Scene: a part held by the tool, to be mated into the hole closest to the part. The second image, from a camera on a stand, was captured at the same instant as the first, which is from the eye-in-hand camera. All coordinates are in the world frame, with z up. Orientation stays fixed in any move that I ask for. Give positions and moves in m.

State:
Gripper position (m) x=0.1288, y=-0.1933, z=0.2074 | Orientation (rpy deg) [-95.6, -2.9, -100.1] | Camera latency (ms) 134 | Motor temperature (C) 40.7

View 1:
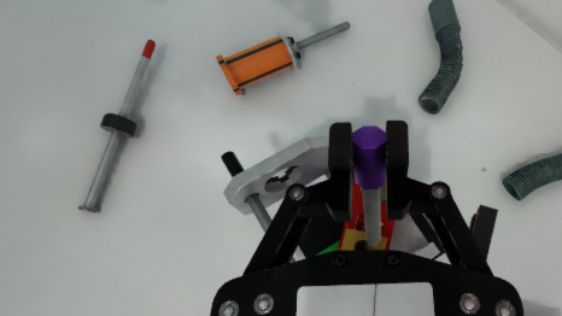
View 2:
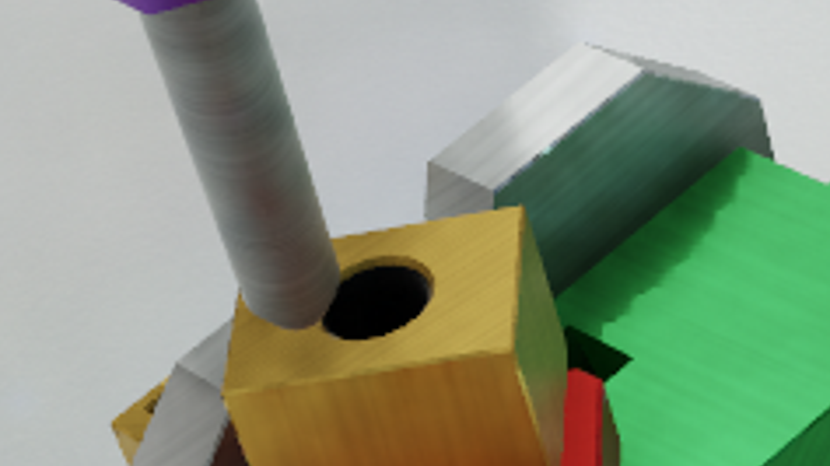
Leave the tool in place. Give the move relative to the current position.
x=0.0000, y=0.0000, z=0.0000
